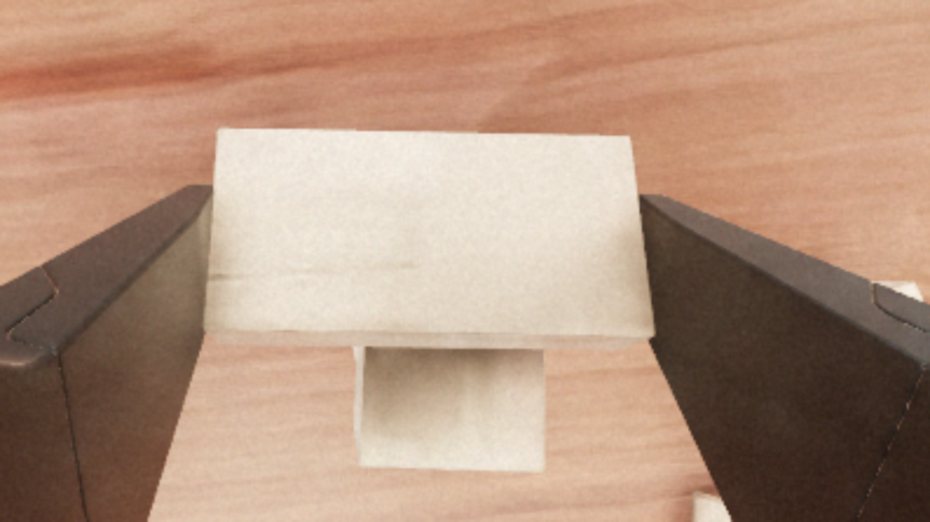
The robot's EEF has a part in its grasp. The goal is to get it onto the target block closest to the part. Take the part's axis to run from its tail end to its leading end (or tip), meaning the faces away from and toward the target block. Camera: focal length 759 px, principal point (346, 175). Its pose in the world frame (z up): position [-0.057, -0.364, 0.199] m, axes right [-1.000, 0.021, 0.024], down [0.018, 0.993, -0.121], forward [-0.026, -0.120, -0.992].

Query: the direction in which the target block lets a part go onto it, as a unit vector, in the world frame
[0.00, 0.00, -1.00]
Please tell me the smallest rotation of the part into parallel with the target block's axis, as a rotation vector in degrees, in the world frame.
[-13, 0, 0]
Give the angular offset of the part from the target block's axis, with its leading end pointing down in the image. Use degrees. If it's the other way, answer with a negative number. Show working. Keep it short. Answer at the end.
Leading end at (417, 253)
10 mm back along its center line: (424, 236)
If it were straight, that would be at (425, 251)
The difference has a component of 15.9 px up in the image
At about 6.97 px/mm, that's 15.9 / 6.97 = 2.3 mm
Its tail end leans asin(2.3 / 10) = 13° that way, so its leading end points down in the image
So: +13
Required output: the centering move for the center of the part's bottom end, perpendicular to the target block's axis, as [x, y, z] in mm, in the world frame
[-5.9, 19.9, 0.0]
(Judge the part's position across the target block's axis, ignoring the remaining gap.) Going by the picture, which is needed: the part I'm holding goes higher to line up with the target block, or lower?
lower
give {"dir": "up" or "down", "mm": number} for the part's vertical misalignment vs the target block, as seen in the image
{"dir": "up", "mm": 19.7}
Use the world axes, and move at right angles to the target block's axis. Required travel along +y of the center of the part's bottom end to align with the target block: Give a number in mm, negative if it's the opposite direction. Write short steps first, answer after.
Move right ≈ 6.3 mm, along [-1.00, 0.02, 0.00]
Move down in the image ≈ 19.7 mm, along [0.02, 1.00, 0.00]
y: 6.3 × 0.02 + 19.7 × 1.0 = 19.8 mm
So: +19.8
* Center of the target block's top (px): (453, 376)
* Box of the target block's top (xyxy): [358, 281, 548, 474]
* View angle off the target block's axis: 12°
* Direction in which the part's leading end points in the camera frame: [-0.02, 0.34, 0.94]
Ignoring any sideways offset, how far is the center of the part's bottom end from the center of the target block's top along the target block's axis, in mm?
Hard to tell from nearly end-on: about 0 to 13 mm. A look from the side would settle it.
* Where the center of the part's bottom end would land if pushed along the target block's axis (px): (413, 253)
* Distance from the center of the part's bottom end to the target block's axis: 20.7 mm
